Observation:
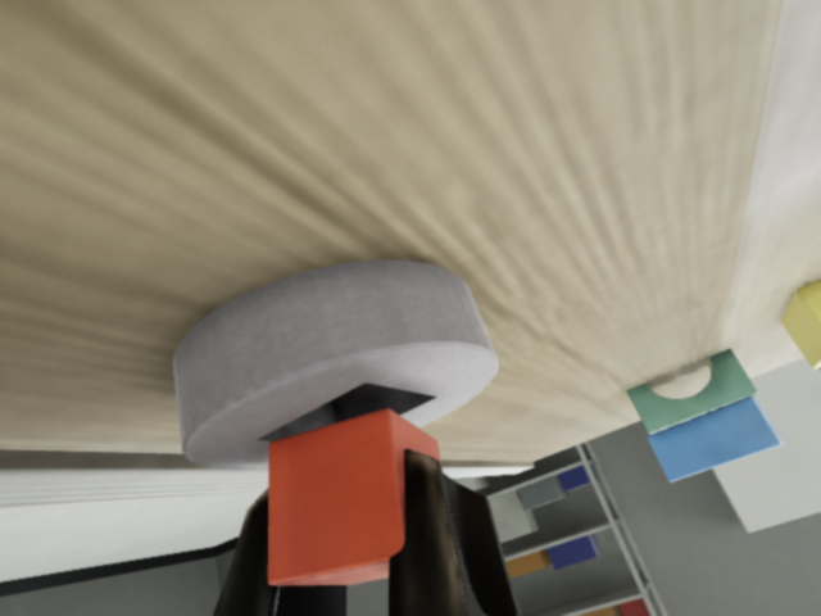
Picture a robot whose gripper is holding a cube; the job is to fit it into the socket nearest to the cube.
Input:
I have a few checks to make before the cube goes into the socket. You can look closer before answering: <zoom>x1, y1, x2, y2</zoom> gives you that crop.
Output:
<zoom>230, 266, 580, 616</zoom>
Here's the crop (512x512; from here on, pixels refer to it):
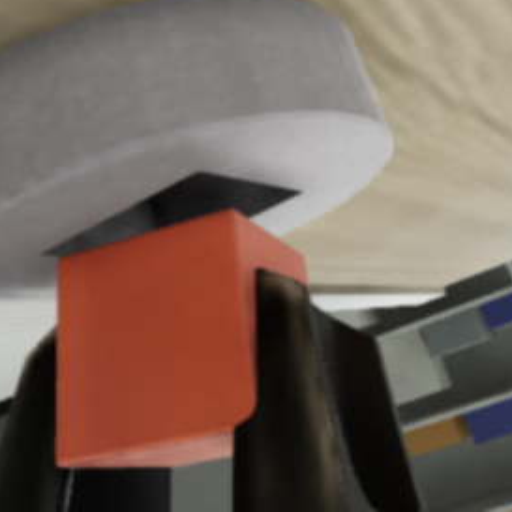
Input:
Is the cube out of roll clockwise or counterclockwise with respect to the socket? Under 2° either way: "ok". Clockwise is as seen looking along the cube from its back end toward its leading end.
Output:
clockwise
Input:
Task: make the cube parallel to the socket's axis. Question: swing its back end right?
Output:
yes
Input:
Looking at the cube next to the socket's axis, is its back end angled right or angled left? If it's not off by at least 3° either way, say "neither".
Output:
left
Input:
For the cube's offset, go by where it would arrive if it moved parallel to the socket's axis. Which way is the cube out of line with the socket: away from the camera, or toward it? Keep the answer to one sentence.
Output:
It is out of line away from the camera.
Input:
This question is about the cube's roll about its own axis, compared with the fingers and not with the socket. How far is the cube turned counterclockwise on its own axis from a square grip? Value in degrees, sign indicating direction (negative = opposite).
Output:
-5.7
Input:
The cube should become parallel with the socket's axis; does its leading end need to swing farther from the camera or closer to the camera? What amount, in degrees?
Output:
closer, 5.3°
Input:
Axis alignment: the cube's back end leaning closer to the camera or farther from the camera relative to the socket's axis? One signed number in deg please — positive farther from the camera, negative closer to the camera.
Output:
-5.3
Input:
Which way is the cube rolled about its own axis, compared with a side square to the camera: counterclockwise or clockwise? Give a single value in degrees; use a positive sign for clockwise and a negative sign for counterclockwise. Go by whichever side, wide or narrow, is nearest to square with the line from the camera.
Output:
-26.5
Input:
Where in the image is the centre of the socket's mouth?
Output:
(178, 221)
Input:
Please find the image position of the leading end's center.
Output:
(188, 255)
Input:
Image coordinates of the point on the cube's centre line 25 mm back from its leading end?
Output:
(202, 427)
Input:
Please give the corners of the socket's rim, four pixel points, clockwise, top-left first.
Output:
(37, 255), (198, 170), (304, 191), (164, 259)
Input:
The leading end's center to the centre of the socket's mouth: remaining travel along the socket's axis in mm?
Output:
5.2 mm
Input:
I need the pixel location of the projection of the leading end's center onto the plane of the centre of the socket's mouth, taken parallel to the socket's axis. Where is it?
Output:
(179, 224)
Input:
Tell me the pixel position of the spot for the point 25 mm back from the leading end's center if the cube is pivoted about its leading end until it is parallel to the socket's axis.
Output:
(231, 422)
